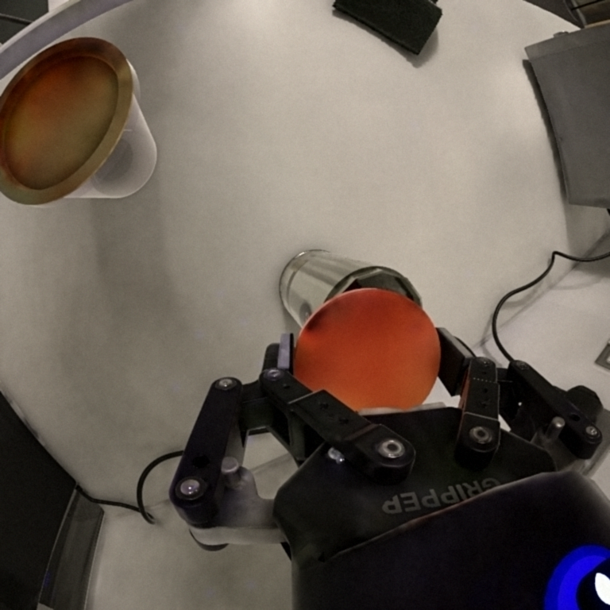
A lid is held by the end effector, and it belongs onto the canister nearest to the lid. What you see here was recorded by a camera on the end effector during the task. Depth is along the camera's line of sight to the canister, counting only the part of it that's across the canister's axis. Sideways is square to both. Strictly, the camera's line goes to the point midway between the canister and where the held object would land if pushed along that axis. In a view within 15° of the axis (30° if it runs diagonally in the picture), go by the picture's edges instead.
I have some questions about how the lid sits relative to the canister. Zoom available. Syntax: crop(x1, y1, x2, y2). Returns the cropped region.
crop(210, 170, 470, 430)
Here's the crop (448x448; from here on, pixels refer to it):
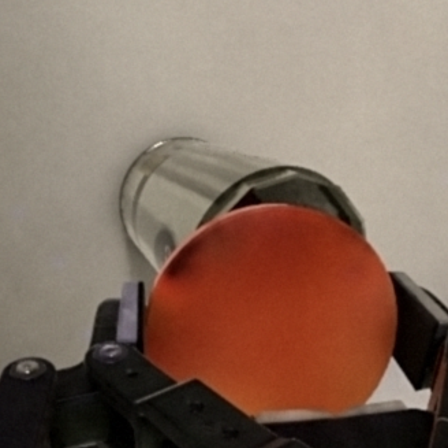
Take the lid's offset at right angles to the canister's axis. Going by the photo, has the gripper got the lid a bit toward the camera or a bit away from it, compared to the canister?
A bit toward the camera, 10.2 mm.
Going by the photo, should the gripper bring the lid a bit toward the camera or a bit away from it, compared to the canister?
A bit away from the camera, 10.2 mm.
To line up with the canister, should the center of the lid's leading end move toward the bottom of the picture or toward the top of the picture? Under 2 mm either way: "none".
up
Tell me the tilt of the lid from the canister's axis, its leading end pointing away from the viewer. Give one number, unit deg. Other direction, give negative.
+15
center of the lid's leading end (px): x=269, y=329
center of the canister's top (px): x=290, y=271
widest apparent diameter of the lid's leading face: 246 px
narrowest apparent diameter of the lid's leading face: 225 px
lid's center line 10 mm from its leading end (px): x=277, y=340
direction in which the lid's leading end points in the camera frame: [-0.02, -0.15, 0.99]
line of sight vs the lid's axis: 23°
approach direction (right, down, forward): [-0.26, -0.25, 0.93]
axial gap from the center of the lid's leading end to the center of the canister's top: 24.5 mm
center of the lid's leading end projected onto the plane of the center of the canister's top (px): x=238, y=300
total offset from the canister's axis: 21.6 mm
